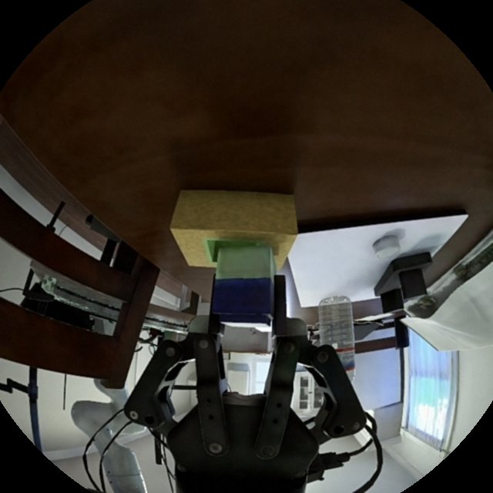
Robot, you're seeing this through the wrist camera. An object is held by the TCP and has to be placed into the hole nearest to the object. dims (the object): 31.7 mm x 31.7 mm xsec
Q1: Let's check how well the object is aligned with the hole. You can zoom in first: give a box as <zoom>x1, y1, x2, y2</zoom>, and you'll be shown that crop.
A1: <zoom>170, 200, 330, 360</zoom>
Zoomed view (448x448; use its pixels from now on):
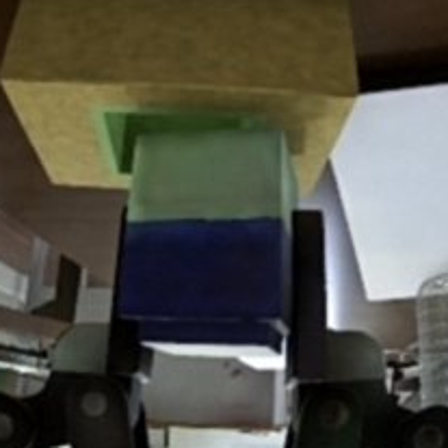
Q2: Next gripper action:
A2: Twist the object 16.0° clockwise, as seen from its back end. Shift the object 10.8 mm left and 5.1 mm away from the camera. Then push it straight in.
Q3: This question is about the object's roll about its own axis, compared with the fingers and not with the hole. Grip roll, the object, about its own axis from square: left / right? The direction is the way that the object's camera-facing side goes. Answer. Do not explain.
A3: Left
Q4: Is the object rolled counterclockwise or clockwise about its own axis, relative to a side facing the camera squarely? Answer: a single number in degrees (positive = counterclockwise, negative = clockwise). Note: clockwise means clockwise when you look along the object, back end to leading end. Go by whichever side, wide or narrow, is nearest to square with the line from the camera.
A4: 14.0
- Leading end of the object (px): (223, 161)
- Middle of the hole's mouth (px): (178, 149)
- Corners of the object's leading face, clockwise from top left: (135, 135), (281, 124), (298, 183), (178, 189)
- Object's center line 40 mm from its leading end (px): (214, 333)
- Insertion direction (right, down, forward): [0.03, -0.88, 0.48]
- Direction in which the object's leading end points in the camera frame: [0.05, -0.89, 0.46]
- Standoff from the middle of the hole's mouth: 5.0 mm
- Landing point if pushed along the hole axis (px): (223, 142)
